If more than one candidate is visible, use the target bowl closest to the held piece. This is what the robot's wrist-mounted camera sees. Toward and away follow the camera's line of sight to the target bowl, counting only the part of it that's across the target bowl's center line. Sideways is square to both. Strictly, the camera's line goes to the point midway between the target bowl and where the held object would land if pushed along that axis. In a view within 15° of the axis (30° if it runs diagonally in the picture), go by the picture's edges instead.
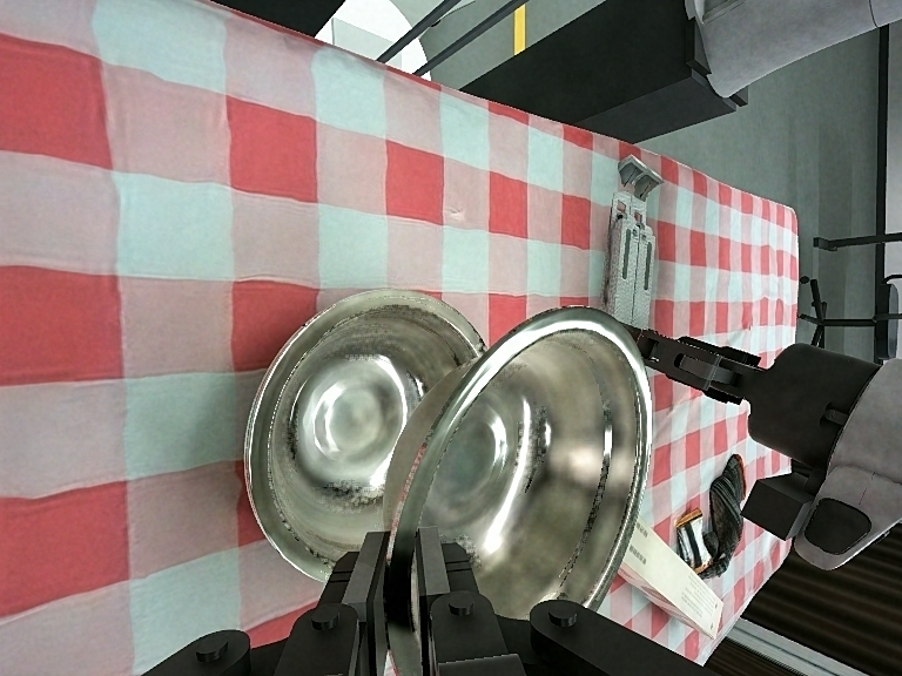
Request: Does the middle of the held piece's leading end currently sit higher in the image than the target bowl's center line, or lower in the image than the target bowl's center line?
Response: Lower
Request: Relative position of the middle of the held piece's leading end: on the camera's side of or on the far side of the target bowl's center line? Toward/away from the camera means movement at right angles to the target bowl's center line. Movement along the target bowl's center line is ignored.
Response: Far side
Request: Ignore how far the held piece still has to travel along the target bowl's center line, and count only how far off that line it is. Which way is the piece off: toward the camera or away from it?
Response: Away from the camera, 6.5 mm.
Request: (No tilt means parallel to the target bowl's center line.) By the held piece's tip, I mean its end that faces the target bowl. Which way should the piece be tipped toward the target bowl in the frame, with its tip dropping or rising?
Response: dropping
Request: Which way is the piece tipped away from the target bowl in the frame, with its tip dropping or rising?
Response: rising
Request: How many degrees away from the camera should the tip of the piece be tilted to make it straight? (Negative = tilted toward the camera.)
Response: 4.6°
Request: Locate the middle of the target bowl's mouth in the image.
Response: (400, 436)
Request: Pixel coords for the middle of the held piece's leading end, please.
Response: (465, 461)
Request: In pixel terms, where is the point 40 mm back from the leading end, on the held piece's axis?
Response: (547, 503)
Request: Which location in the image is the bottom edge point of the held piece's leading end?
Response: (430, 550)
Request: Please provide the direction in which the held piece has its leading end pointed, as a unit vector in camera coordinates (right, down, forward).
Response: [-0.66, -0.15, 0.73]
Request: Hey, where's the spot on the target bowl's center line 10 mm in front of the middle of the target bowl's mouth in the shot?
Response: (412, 440)
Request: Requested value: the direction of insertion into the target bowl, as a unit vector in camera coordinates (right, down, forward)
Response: [-0.64, -0.02, 0.76]
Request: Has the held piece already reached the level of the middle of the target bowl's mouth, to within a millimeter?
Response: No
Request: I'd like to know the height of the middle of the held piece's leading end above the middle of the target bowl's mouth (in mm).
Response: 39.0 mm
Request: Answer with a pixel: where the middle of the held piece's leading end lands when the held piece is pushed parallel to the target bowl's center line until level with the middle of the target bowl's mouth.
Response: (409, 442)
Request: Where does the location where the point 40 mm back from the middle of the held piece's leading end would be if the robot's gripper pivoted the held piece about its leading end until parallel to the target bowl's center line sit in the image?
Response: (546, 489)
